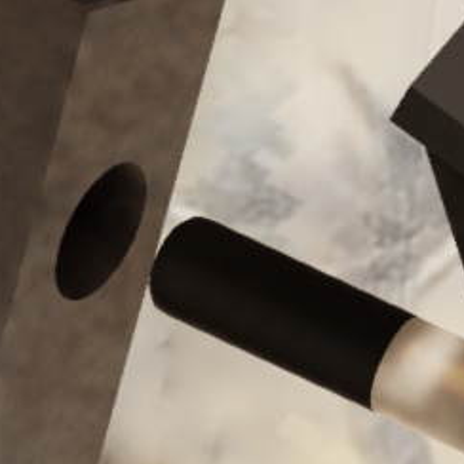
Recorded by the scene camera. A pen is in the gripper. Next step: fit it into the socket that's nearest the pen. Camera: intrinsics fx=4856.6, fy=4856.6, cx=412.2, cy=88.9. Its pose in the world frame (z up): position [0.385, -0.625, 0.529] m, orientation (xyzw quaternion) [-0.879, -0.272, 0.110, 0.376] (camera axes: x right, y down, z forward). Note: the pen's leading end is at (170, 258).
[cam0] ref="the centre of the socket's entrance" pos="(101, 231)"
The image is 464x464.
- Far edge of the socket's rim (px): (130, 246)
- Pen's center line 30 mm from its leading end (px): (393, 362)
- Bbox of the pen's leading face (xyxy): [143, 211, 197, 305]
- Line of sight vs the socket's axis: 64°
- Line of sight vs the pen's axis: 69°
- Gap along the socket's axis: 11.5 mm
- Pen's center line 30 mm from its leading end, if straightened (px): (383, 366)
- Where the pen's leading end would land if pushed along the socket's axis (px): (91, 218)
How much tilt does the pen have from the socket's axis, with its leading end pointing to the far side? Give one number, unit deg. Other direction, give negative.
-4
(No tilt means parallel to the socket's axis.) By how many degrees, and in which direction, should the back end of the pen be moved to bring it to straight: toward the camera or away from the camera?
4°, toward the camera
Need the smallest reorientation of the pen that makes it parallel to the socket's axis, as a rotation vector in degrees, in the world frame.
[0, -2, -4]
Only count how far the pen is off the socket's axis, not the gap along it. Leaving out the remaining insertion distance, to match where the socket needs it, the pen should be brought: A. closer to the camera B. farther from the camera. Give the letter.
B
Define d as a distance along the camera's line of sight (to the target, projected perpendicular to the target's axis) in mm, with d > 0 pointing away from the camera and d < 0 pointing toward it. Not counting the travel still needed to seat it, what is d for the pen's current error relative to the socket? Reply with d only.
-4.0
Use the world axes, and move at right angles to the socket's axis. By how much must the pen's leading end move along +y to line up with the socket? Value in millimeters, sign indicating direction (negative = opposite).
1.8
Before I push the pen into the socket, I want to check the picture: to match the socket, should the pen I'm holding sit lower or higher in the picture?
lower
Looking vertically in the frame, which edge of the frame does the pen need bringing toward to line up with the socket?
The bottom edge
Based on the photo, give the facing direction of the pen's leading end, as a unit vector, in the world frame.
[-1.00, -0.07, 0.04]
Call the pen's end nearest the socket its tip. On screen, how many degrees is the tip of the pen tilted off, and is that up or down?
2°, down
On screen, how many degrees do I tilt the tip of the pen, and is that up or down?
2°, up
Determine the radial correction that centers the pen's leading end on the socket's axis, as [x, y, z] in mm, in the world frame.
[0.0, 1.8, -3.7]
